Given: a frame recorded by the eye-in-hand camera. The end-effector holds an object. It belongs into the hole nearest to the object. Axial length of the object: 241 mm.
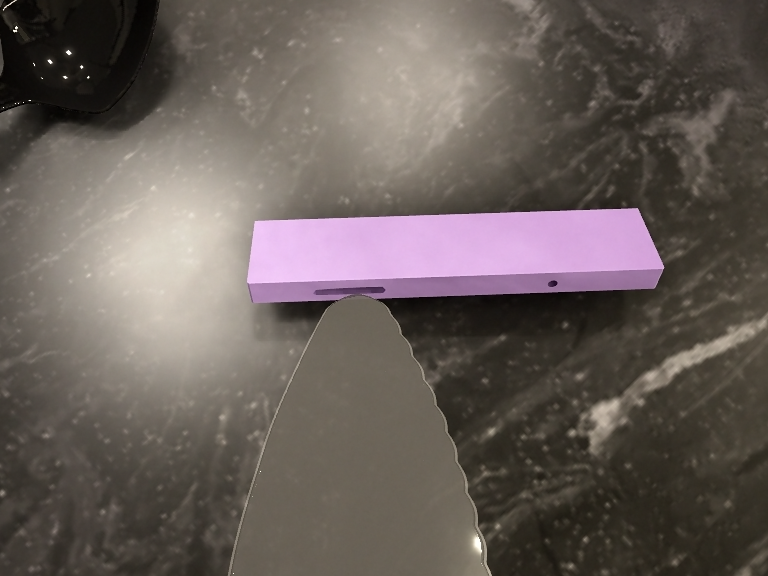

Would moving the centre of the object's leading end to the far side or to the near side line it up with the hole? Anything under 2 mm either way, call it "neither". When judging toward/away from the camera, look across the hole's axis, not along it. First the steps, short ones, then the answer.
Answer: Leading end at (356, 293), hole at (349, 291)
Gap along the axis ≈ 8.7 mm
Pushed straight in, it lands at (356, 273)
Its miss has a component of 17.4 px to the near side
Scale that way ≈ 2.04 px/mm
Offset = 17.4 / 2.04 = 8.5 mm
Final answer: Far side
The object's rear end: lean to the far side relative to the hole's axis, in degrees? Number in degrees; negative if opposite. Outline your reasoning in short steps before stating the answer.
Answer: If it were straight, the object would be seen about 49° from end-on
It's seen about 49° from end-on
Its rear end leans 49 - 49 = 0°
Final answer: 0
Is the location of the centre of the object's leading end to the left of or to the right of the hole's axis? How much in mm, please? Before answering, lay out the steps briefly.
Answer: Leading end at (356, 293), hole at (349, 291)
Gap along the axis ≈ 8.7 mm
Pushed straight in, it lands at (356, 273)
Its miss has a component of 7.0 px right
Scale that way ≈ 3.04 px/mm
Offset = 7.0 / 3.04 = 2.3 mm
Final answer: 2.3 mm right
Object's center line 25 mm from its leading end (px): (357, 358)
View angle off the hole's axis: 48 deg
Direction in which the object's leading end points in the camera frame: [-0.04, -0.75, 0.66]
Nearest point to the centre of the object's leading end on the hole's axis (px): (349, 310)
